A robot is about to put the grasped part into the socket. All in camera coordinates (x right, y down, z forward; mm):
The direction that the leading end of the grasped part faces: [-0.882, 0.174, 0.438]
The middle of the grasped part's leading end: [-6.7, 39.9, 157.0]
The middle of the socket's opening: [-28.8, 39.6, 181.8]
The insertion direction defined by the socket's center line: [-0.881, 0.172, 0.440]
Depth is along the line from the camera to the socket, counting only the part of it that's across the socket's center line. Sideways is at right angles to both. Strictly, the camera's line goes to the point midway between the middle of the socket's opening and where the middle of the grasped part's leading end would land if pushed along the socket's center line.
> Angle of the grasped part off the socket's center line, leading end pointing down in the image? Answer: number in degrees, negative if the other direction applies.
0
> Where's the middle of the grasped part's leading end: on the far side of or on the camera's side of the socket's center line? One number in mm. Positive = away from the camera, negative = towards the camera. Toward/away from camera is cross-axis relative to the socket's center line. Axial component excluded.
-11.2
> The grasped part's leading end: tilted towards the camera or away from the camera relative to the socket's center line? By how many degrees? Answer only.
0°
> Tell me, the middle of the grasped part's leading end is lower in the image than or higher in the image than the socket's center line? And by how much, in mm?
Lower, 7.4 mm
